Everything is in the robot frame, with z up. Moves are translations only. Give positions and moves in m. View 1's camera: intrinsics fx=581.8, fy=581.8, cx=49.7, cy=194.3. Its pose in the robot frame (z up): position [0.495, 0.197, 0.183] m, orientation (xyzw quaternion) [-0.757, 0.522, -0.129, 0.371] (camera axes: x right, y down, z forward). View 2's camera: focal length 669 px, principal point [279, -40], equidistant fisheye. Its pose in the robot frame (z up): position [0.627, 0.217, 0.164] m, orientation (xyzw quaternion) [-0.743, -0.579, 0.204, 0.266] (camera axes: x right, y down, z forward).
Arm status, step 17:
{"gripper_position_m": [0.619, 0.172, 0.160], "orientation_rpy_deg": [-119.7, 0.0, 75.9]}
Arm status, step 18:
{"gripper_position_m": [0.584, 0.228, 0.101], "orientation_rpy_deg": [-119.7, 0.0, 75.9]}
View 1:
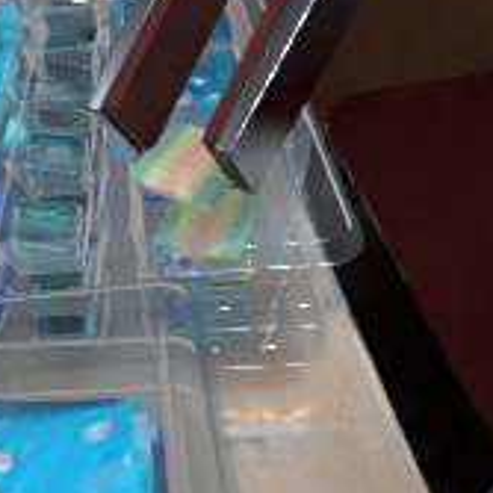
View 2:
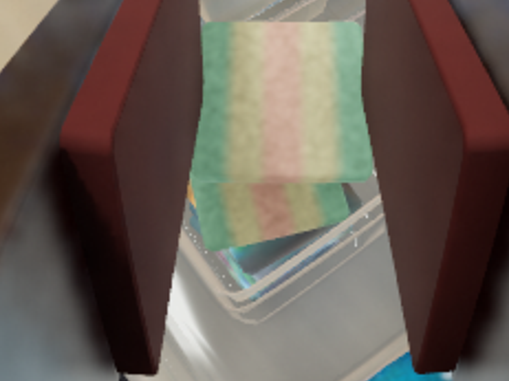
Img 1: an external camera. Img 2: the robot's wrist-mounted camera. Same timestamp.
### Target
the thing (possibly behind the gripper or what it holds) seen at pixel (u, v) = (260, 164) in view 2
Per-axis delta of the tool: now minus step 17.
[-0.035, 0.056, -0.059]
